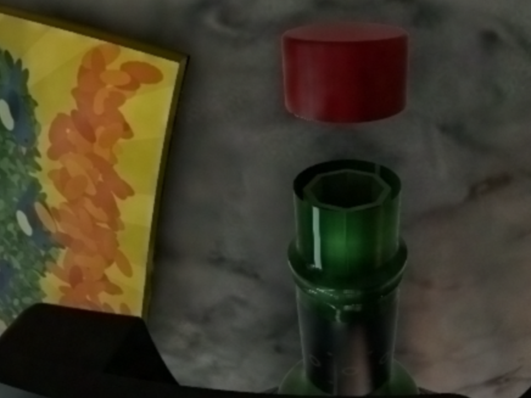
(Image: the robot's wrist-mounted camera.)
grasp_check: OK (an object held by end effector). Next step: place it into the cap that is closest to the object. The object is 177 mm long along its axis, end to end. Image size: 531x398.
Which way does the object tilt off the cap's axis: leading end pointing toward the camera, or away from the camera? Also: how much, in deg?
Away, 1 deg
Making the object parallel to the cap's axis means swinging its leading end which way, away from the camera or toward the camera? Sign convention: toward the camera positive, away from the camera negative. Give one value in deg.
1
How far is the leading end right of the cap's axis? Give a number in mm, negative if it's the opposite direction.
-0.1
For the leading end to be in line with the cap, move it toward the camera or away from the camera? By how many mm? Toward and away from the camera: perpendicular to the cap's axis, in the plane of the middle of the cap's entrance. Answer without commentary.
Away, 1.6 mm
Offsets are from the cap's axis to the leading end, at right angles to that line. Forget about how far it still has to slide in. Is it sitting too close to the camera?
Yes
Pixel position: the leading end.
[347, 182]
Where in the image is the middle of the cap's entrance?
[346, 101]
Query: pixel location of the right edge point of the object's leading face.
[401, 182]
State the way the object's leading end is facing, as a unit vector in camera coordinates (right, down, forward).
[-0.01, -0.88, -0.47]
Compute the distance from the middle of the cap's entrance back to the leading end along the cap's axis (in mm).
17.0 mm
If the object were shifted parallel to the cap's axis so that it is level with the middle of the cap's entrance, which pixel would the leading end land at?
[346, 104]
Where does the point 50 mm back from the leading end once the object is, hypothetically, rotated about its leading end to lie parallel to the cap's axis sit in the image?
[349, 342]
